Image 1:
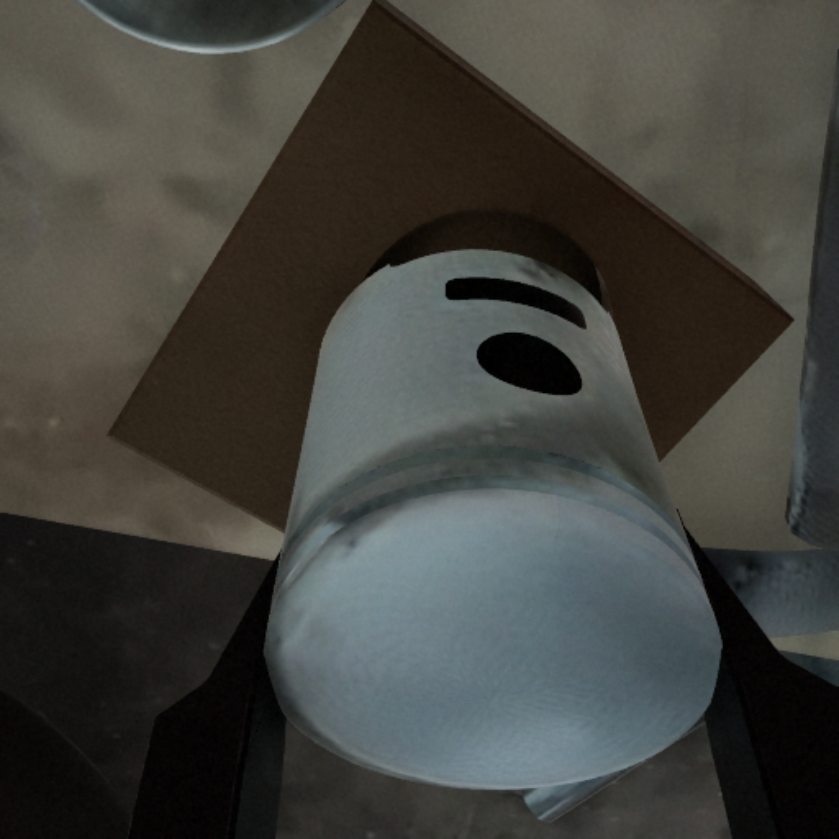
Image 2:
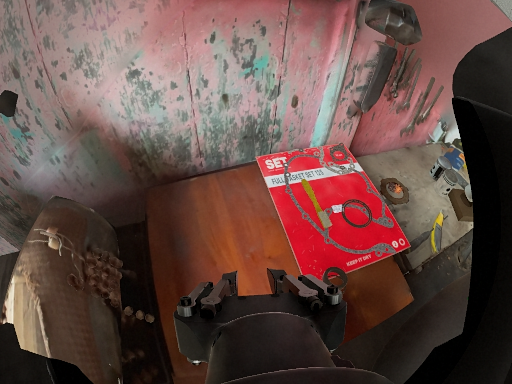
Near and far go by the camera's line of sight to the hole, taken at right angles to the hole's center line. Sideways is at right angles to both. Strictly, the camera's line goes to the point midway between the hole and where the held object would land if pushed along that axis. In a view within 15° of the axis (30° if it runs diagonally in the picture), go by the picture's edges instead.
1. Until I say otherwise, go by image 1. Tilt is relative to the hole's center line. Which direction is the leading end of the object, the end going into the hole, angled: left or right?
right

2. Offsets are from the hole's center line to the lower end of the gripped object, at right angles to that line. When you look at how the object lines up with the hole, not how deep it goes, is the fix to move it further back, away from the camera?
Yes

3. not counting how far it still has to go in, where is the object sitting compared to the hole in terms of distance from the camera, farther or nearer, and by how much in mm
nearer, 4.3 mm

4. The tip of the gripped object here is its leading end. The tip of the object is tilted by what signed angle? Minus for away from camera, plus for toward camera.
+10°

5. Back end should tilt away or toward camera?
toward

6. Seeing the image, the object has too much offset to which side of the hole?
The left
